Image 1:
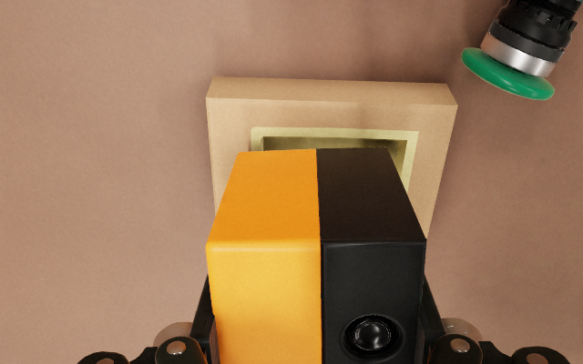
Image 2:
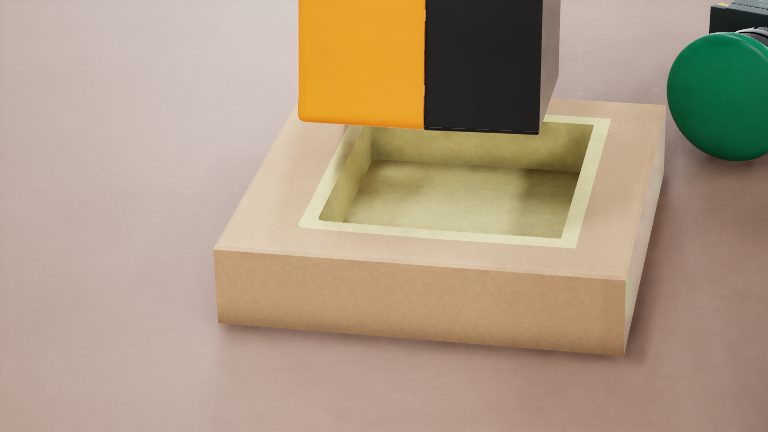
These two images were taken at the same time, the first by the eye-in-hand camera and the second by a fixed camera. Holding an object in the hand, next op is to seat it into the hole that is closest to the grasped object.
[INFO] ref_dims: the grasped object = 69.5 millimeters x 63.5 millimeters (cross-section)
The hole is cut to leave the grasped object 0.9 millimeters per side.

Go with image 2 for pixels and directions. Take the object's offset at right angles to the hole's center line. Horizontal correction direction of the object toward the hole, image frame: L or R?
R

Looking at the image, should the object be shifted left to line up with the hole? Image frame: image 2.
No

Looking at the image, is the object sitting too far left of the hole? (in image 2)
Yes

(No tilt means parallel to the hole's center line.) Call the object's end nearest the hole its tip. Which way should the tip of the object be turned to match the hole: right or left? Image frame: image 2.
Right

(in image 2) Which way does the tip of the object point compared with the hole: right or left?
Left

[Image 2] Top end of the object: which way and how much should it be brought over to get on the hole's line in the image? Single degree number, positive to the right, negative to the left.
-2°

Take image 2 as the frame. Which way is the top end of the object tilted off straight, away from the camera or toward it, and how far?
Away from the camera, 11 degrees

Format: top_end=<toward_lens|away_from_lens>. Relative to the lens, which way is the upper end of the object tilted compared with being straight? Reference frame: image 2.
top_end=away_from_lens

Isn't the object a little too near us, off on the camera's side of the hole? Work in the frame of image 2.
No

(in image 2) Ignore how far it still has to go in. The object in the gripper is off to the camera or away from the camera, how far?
Away from the camera, 4.9 mm.
